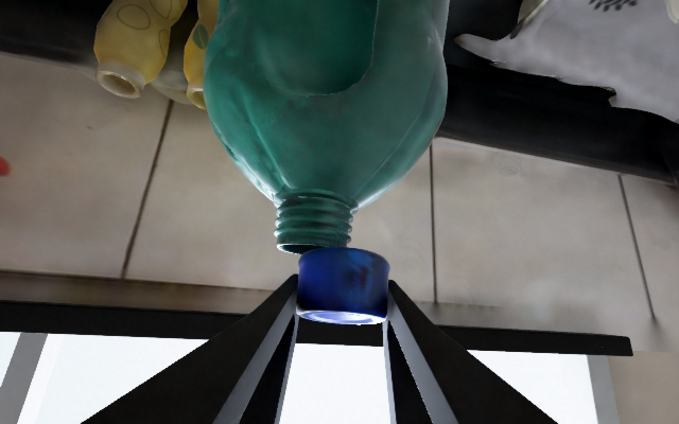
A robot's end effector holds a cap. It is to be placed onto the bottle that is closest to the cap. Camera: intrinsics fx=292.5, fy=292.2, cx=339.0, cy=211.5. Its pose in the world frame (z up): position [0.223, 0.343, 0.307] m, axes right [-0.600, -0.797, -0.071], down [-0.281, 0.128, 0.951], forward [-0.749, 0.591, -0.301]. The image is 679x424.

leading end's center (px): [344, 262]
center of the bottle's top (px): [311, 250]
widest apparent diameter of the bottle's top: 70 px
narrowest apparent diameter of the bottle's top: 12 px
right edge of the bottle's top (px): [346, 253]
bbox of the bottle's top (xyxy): [276, 243, 346, 256]
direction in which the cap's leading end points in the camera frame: [0.06, -0.88, 0.46]
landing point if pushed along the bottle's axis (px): [344, 252]

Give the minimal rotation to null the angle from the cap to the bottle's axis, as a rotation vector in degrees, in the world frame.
[-6, -8, 0]

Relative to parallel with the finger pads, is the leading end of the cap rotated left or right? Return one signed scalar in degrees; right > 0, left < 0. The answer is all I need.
0

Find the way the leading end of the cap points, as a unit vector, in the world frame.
[-0.14, 0.11, -0.98]

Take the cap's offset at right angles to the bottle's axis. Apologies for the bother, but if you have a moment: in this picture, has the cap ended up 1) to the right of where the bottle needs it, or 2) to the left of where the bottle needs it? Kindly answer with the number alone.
1

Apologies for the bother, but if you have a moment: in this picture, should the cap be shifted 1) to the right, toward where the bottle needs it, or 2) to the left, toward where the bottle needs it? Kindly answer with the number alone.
2

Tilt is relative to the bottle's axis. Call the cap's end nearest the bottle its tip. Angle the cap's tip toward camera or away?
toward

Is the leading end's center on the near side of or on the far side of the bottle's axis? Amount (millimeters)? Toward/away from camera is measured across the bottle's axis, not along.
Can't tell exactly from this view: probably between 9.0 mm to the near side and 1.0 mm to the far side. I'd look again from closer, or from another side.

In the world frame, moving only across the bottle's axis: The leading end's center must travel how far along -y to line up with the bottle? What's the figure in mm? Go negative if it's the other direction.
-10.9
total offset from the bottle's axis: 13.1 mm
